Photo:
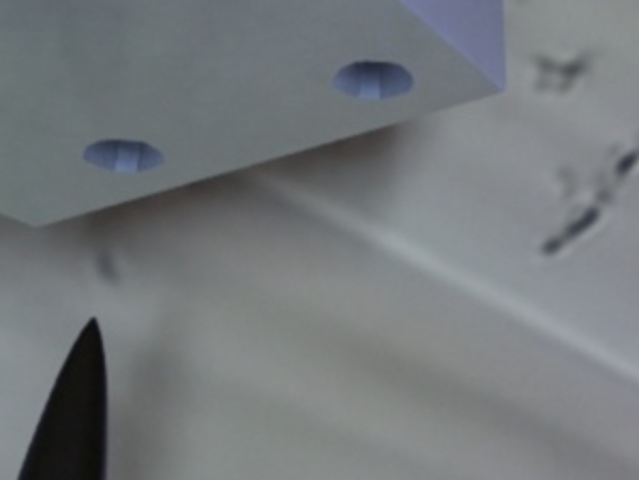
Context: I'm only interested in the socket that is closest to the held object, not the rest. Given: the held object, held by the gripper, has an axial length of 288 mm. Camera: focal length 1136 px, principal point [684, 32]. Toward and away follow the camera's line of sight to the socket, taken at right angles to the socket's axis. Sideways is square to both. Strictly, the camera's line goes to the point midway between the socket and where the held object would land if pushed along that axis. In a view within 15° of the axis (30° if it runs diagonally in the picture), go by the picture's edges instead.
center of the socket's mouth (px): [123, 155]
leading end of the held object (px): [93, 318]
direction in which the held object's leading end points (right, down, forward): [-0.09, -0.84, 0.54]
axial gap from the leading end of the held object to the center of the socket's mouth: 18 mm
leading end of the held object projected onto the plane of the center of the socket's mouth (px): [116, 165]
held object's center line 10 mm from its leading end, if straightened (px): [79, 412]
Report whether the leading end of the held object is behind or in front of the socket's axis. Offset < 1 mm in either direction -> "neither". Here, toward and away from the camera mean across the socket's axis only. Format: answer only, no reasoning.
behind
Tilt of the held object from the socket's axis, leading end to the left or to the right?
right
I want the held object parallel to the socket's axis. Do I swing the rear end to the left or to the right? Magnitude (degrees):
2 degrees right
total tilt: 3 degrees
